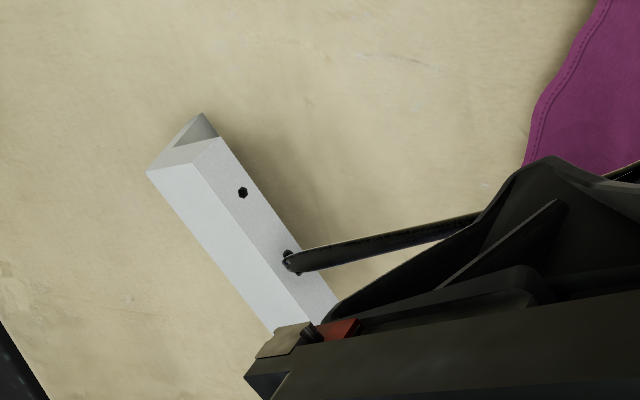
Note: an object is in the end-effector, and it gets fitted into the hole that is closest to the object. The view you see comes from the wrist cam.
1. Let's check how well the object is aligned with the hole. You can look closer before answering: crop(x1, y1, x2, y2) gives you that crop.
crop(230, 190, 360, 320)
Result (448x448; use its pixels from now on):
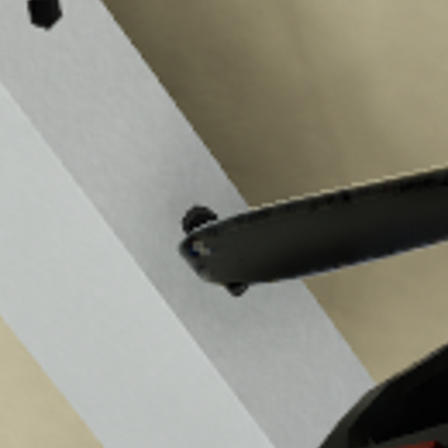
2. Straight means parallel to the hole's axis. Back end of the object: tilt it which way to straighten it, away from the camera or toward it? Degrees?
Away from the camera, 2°
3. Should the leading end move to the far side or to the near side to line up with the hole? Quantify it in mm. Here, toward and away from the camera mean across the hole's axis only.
Far side, 7.3 mm
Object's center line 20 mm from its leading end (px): [297, 235]
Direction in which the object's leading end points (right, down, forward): [-0.59, 0.21, 0.78]
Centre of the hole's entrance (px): [219, 248]
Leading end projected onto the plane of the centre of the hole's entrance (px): [164, 262]
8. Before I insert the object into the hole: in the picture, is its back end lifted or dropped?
Lifted
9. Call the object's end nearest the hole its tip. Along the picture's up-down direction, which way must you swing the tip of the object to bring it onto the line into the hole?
Upward
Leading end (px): [187, 263]
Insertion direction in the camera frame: [-0.62, 0.05, 0.79]
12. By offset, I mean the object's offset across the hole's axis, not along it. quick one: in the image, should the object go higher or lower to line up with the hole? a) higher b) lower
a
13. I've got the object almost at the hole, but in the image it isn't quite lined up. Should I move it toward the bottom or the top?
top
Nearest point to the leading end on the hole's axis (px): [242, 249]
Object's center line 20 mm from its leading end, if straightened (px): [302, 268]
